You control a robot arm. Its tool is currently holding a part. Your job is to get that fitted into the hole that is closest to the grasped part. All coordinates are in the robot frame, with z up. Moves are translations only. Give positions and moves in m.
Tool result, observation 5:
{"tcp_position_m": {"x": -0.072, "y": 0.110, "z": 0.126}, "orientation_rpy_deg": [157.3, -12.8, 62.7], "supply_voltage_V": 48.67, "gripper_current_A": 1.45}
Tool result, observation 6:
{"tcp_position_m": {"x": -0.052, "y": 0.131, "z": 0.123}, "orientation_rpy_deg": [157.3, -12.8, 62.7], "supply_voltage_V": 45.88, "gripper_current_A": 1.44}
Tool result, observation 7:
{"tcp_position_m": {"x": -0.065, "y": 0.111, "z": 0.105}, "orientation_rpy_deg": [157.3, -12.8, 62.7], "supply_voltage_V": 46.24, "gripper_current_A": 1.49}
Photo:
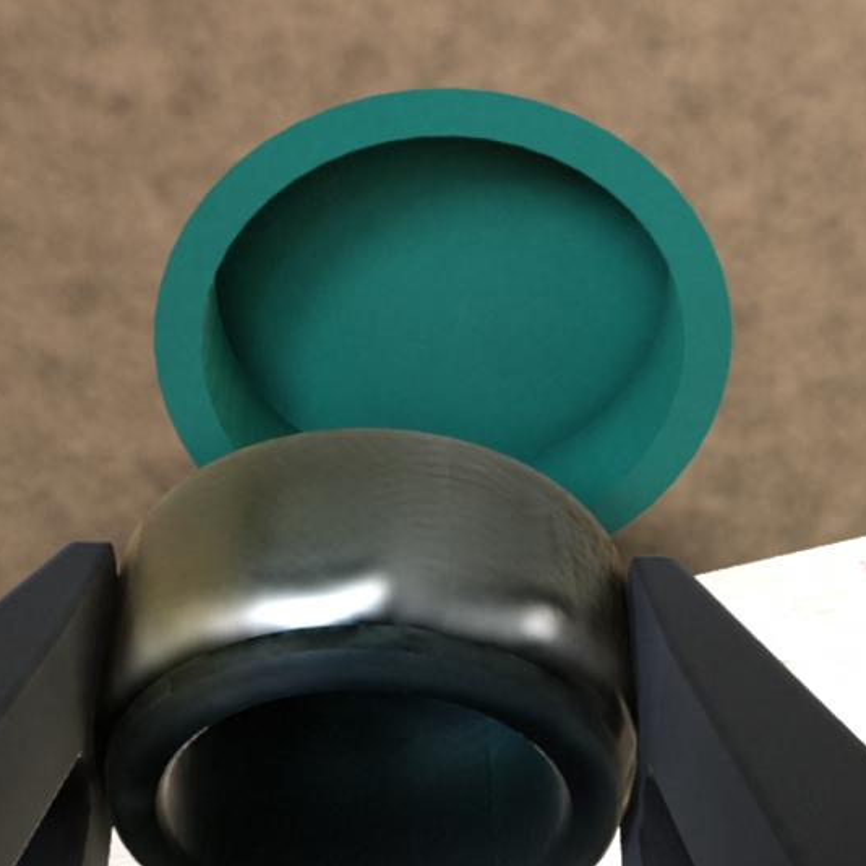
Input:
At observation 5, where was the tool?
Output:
{"x": -0.072, "y": 0.110, "z": 0.126}
